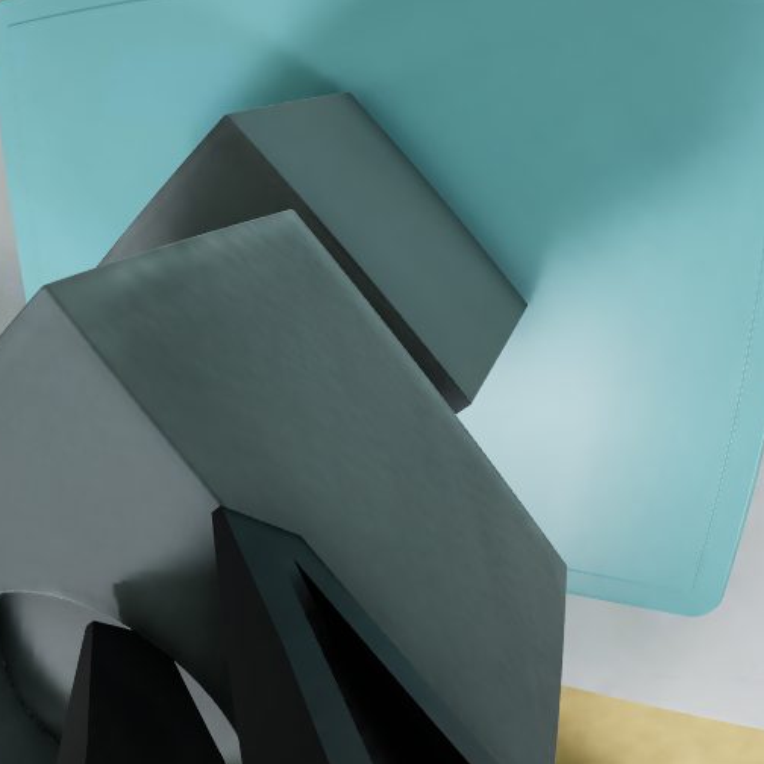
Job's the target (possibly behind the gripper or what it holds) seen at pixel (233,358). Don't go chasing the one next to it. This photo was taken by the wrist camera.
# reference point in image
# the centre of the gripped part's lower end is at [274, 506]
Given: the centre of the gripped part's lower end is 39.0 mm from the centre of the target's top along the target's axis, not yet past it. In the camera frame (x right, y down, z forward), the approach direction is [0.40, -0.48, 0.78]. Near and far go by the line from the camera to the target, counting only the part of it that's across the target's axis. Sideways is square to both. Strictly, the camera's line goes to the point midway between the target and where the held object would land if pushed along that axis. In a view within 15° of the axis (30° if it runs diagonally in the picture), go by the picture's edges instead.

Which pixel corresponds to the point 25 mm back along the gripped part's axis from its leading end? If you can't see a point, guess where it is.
[231, 562]
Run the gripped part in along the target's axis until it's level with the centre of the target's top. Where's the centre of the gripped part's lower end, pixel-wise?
[342, 429]
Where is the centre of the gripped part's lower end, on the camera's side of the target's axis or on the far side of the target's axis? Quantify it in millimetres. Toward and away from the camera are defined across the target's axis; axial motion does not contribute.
10 mm to the camera's side
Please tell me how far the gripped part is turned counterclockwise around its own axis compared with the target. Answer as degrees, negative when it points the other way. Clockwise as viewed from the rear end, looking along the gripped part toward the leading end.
-1
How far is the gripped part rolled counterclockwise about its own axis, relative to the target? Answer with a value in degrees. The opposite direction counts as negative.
-1
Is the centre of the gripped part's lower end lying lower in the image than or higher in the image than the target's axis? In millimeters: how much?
32 mm lower
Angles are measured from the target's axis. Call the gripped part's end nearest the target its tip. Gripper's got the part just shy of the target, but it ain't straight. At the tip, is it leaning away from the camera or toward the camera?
Away
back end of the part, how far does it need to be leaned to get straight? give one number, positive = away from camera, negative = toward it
+9°
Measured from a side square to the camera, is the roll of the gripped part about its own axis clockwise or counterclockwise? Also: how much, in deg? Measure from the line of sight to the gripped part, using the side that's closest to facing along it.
14° clockwise
